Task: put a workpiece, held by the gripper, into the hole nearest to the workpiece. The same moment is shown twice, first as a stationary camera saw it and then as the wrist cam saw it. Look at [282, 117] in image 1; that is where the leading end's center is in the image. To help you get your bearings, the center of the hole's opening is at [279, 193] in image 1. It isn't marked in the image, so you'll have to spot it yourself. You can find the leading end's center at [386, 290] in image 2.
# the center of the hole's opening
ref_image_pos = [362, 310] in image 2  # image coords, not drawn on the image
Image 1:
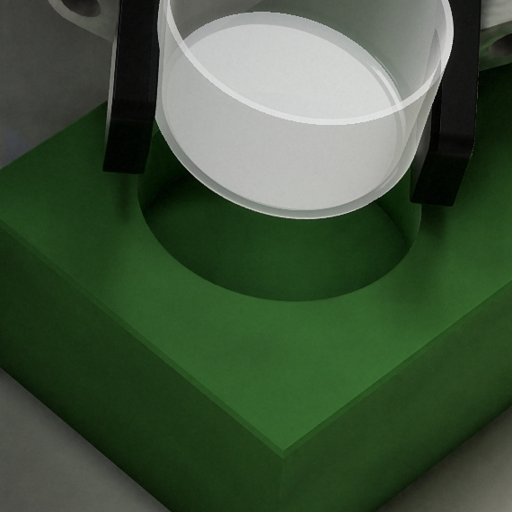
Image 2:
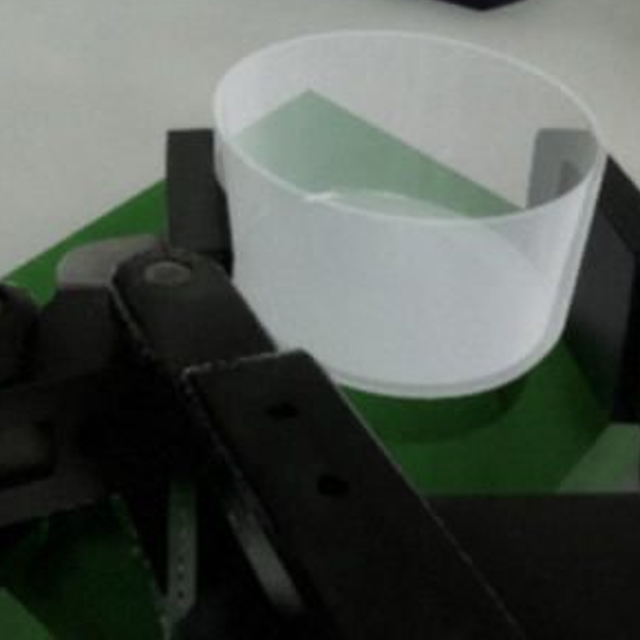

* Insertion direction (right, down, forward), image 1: [-0.10, 0.67, 0.74]
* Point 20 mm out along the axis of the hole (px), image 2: [388, 199]
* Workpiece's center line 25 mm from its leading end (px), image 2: [403, 126]
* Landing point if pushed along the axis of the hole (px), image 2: [371, 347]
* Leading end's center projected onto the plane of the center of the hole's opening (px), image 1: [278, 162]
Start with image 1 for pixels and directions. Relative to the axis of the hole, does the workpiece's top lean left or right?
Right
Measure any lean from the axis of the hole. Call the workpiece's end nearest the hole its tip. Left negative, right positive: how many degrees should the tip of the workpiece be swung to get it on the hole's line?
4.9°
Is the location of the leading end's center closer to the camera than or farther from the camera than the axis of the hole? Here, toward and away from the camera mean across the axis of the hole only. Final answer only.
Farther
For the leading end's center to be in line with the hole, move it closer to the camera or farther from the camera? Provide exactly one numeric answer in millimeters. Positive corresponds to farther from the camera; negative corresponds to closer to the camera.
-6.9
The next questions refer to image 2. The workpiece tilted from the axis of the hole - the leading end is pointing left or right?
Right
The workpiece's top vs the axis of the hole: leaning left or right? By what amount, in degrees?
Left, 6.0°
